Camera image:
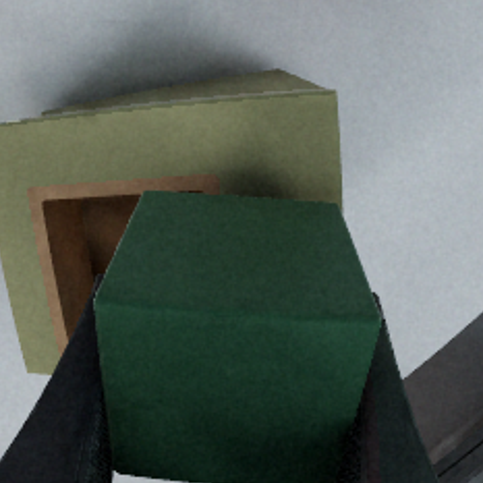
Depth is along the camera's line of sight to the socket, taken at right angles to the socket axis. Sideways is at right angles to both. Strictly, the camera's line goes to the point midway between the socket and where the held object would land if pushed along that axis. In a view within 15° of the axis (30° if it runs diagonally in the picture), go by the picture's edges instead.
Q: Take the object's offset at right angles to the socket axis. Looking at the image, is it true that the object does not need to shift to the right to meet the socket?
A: Yes

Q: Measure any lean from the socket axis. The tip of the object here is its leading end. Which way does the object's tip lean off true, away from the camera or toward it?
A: Toward

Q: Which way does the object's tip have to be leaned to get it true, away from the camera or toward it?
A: Away

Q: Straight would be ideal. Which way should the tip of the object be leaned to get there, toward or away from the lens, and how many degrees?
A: Away from the lens, 7.3°

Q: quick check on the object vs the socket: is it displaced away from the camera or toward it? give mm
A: toward the camera, 20.3 mm

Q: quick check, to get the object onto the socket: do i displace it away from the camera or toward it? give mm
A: away from the camera, 20.3 mm

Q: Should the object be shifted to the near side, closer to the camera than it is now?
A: No

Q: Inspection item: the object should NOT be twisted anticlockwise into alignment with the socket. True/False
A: False

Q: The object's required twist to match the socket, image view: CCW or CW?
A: CCW

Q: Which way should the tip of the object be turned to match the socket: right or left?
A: Right
